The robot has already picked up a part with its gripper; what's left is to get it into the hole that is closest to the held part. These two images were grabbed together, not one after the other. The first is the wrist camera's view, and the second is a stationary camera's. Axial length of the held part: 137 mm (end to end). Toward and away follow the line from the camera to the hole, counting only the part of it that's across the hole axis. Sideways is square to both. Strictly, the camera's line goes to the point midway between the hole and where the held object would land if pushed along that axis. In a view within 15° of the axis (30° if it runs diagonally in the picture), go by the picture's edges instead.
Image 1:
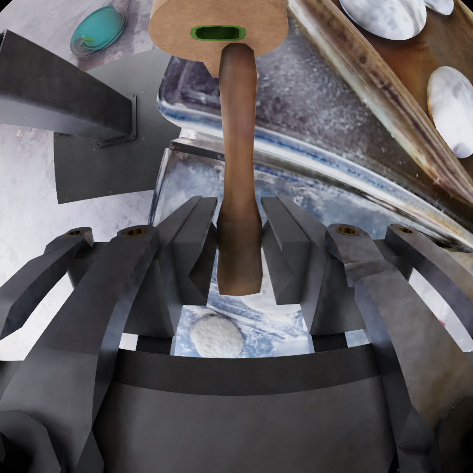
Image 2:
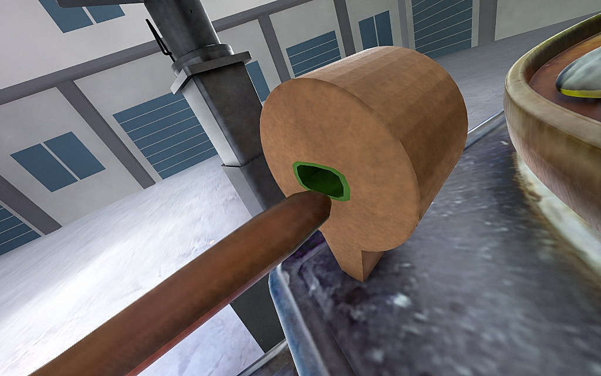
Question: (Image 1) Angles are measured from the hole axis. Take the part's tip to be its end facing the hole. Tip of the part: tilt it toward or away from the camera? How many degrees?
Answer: Toward, 5°
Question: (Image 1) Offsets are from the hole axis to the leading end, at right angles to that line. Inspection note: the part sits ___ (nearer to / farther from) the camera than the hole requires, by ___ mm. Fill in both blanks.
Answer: Nearer to, 1.2 mm
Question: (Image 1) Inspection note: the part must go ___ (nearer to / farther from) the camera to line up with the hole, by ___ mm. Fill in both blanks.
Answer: Farther from, 1.2 mm
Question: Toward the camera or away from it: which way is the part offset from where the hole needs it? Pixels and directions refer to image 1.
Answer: Toward
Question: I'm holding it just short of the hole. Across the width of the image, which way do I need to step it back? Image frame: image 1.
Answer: To the left.
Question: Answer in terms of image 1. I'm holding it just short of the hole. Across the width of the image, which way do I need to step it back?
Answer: To the left.
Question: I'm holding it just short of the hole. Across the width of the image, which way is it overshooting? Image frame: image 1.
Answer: To the right.
